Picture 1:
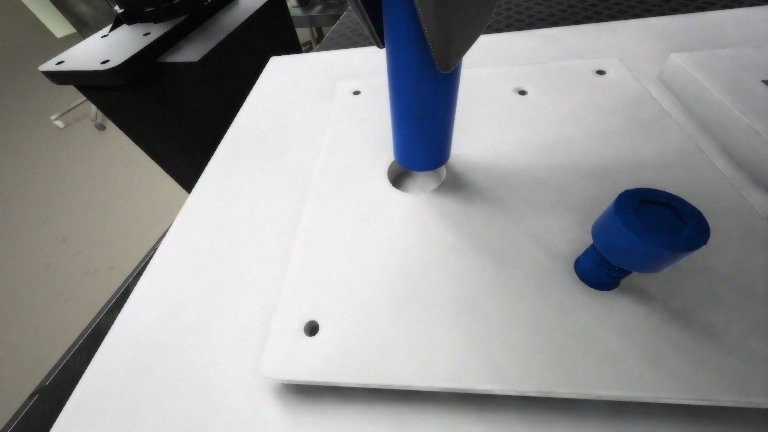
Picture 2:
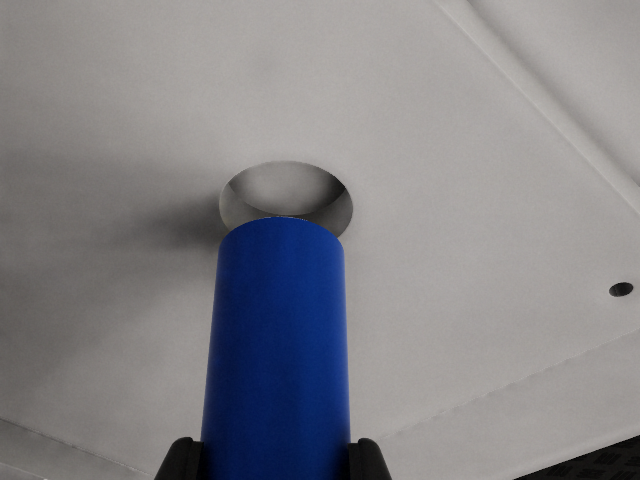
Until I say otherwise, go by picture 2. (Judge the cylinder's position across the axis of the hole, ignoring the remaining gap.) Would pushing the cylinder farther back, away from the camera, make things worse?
Yes
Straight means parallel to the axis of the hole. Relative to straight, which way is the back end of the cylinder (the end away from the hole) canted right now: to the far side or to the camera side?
Far side
